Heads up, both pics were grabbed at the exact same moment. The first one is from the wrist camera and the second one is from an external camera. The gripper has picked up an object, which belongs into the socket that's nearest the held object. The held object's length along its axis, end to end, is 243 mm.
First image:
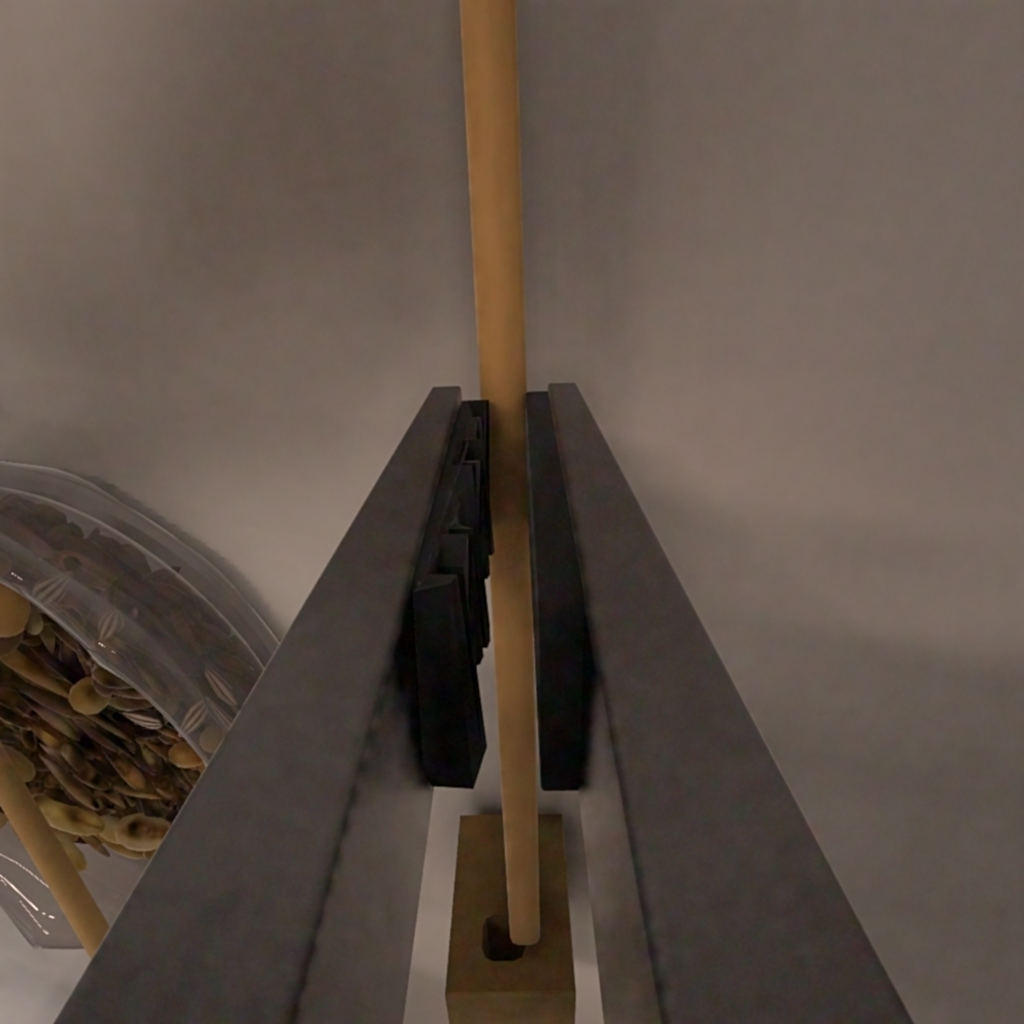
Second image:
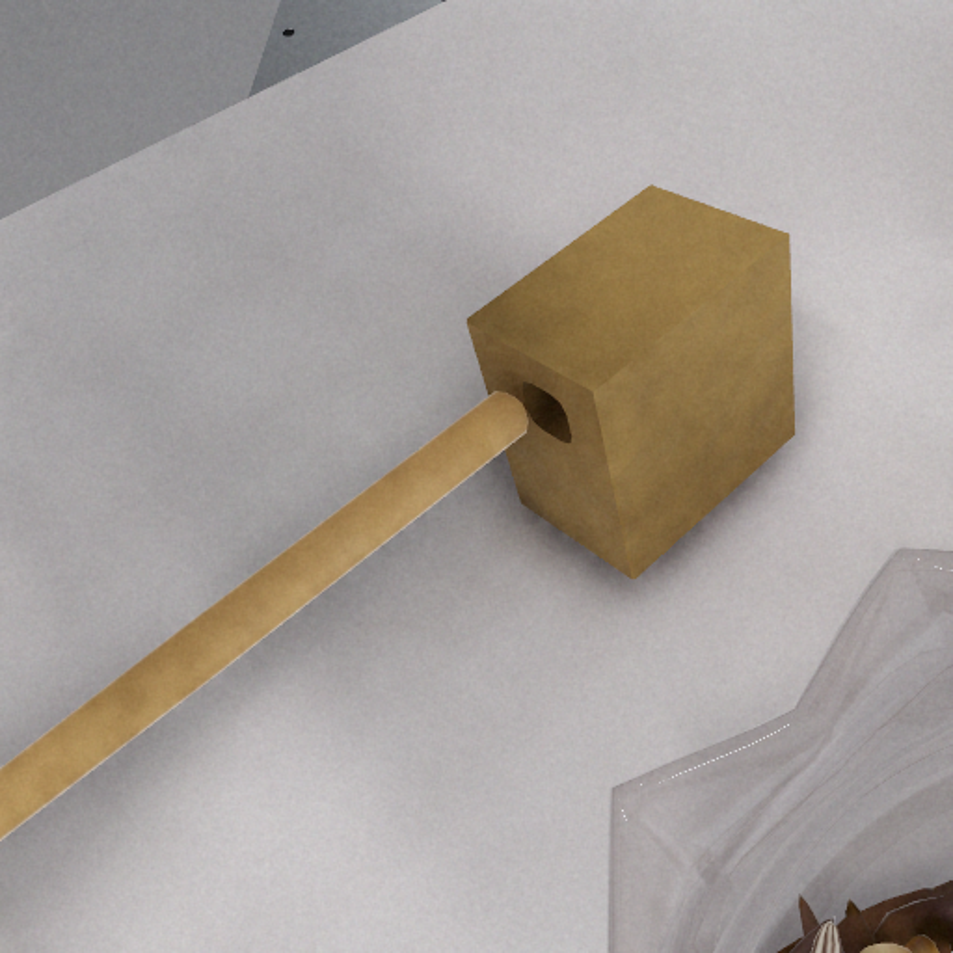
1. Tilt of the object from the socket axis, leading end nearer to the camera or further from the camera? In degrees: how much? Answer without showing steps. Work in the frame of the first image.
1° further
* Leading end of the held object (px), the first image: (525, 931)
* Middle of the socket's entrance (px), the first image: (503, 937)
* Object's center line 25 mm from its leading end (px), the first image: (522, 866)
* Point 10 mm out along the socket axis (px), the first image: (502, 912)
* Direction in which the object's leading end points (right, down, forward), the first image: [0.03, 0.88, 0.47]
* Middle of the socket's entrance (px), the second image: (546, 412)
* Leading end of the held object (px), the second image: (515, 408)
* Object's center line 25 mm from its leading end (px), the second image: (394, 501)
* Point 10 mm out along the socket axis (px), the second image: (499, 449)
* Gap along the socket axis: 0.22 cm
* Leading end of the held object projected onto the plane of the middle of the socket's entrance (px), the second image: (525, 400)
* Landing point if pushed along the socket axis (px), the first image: (525, 936)
